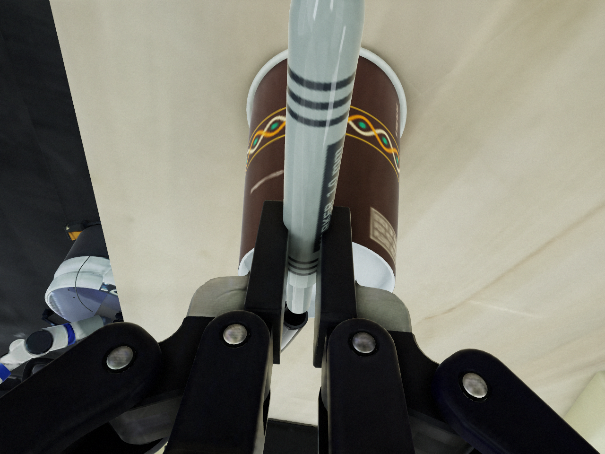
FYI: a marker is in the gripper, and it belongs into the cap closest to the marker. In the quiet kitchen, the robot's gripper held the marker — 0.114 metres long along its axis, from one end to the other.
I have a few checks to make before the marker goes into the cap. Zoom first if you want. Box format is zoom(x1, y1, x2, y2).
zoom(240, 260, 340, 360)
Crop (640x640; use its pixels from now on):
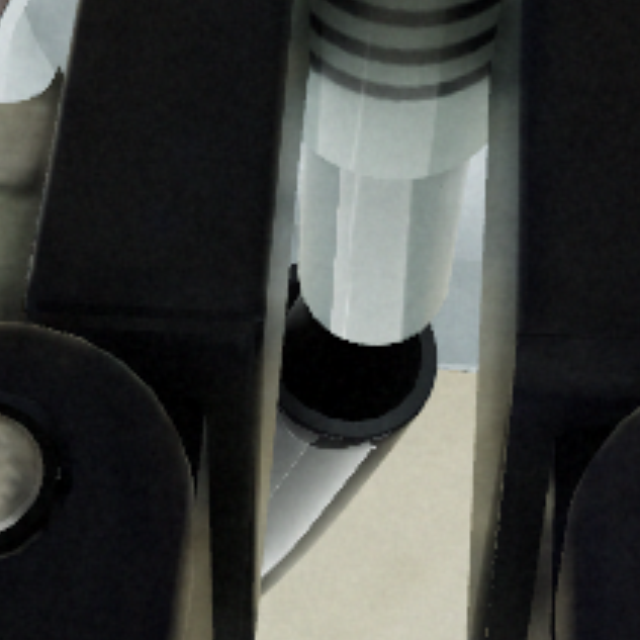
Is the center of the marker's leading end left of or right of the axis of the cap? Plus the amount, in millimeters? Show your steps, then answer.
Leading end at (374, 272), cap at (344, 343)
Gap along the axis ≈ 12.8 mm
Pushed straight in, it lands at (314, 360)
Its miss has a component of 30.0 px left
Scale that way ≈ 15.24 px/mm
Offset = 30.0 / 15.24 = 2.0 mm
So: left, 2.0 mm
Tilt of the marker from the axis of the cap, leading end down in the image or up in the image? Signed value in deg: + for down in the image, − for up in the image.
-4
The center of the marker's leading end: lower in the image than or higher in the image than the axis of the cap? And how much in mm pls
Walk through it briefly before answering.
Leading end at (374, 272), cap at (344, 343)
Gap along the axis ≈ 12.8 mm
Pushed straight in, it lands at (314, 360)
Its miss has a component of 20.9 px down in the image
Scale that way ≈ 14.69 px/mm
Offset = 20.9 / 14.69 = 1.4 mm
So: lower, 1.4 mm
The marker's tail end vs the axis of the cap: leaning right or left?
left
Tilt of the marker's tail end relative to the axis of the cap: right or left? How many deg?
left, 15°
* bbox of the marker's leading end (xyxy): [298, 202, 450, 345]
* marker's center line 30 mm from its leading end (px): (397, 34)
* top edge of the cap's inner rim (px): (345, 269)
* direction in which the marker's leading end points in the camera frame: [-0.05, 0.56, 0.83]
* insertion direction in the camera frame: [-0.30, 0.59, 0.75]
